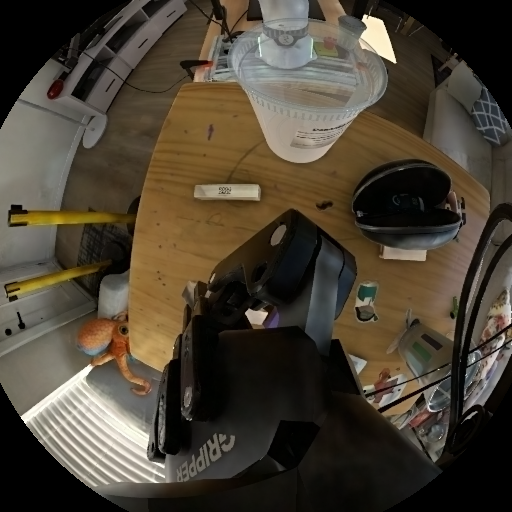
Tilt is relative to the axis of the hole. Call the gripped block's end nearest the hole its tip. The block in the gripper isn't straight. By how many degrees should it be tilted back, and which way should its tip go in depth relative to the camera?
14°, tip toward the camera
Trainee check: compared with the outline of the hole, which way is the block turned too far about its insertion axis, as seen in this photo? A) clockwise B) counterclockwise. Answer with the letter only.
B
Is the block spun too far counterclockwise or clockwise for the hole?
Counterclockwise
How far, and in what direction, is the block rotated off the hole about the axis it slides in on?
7 degrees counterclockwise
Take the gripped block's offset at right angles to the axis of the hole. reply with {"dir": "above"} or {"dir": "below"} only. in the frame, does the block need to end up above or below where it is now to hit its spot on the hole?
{"dir": "above"}
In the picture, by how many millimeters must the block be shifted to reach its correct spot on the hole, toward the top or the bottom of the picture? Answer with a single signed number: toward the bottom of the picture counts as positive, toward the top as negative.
-7.7 mm
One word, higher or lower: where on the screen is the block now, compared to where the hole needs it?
lower
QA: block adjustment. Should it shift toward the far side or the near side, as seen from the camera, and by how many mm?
Far side, 3.0 mm
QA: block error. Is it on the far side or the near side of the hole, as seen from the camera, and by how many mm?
Near side, 3.0 mm
